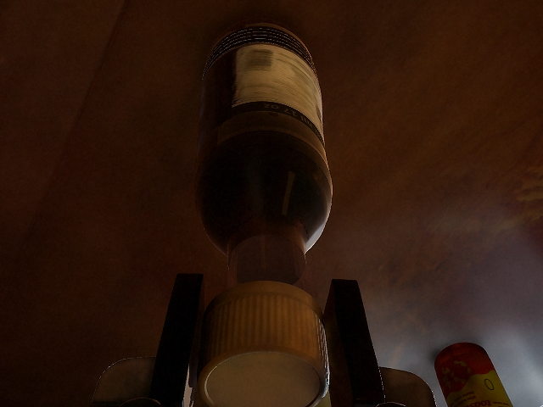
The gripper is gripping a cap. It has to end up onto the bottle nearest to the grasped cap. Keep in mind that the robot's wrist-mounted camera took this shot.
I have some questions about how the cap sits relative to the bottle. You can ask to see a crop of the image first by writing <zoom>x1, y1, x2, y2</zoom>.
<zoom>180, 207, 380, 407</zoom>
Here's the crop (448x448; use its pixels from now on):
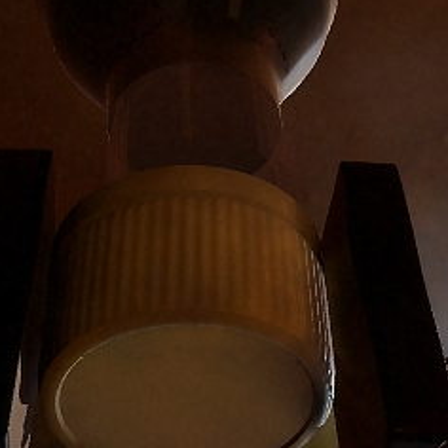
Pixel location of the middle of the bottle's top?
(205, 214)
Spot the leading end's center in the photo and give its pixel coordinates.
(186, 261)
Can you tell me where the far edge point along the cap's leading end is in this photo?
(191, 345)
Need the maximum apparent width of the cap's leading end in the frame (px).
270 px
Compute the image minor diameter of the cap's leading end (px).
181 px
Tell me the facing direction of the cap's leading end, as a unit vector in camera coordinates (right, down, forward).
[-0.02, -0.58, 0.81]
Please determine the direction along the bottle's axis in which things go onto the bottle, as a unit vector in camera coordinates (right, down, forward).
[-0.04, -0.57, 0.82]
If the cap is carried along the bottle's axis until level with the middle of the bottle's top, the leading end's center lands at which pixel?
(184, 198)
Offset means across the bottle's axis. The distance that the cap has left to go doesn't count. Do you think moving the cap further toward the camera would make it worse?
Yes
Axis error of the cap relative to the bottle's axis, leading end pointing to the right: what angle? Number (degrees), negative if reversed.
1
